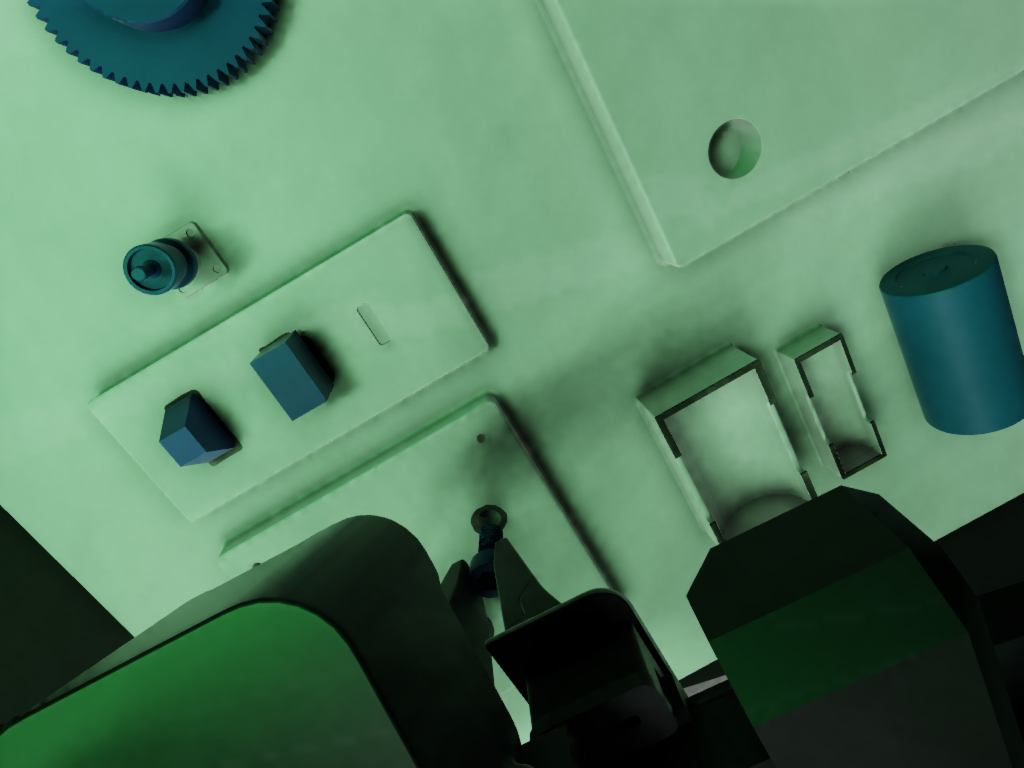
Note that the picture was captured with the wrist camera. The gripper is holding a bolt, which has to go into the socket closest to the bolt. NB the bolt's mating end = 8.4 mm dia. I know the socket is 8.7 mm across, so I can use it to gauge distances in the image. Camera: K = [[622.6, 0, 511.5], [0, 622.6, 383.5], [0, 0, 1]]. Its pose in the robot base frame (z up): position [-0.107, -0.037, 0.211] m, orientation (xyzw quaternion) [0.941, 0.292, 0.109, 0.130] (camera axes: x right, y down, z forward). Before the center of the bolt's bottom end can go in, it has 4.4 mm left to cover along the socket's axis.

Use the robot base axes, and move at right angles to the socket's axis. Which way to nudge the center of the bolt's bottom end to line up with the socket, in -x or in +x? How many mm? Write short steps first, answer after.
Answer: Move right ≈ 0.1 mm, along [0.72, 0.70, 0.00]
Move away from the camera ≈ -2.5 mm, along [0.70, -0.72, 0.00]
x: 0.1 × 0.72 + -2.5 × 0.7 = -1.7 mm
Answer: 1.7 mm -x
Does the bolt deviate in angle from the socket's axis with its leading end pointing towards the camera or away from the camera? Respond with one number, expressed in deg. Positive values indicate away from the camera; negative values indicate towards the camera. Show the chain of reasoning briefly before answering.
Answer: If it were straight, the bolt would be seen about 32° from end-on
It's seen about 31° from end-on
Its back end leans 32 - 31 = 1° towards the camera, so its leading end points away from the camera
Answer: 1
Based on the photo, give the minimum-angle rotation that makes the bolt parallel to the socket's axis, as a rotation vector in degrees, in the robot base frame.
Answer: [-3, 5, 0]
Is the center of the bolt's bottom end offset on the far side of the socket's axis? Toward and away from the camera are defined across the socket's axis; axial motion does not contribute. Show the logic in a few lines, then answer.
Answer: Leading end at (491, 533), socket at (489, 520)
Gap along the axis ≈ 4.4 mm
Pushed straight in, it lands at (490, 526)
Its miss has a component of 6.2 px away from the camera
Scale that way ≈ 2.44 px/mm
Offset = 6.2 / 2.44 = 2.5 mm
Answer: yes
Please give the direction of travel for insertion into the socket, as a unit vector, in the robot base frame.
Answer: [0.00, 0.00, -1.00]
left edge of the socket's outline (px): (476, 523)
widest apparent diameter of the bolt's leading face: 24 px
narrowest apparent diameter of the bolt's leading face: 20 px
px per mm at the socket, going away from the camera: 2.5
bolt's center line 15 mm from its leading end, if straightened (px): (495, 557)
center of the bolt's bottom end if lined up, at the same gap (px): (490, 527)
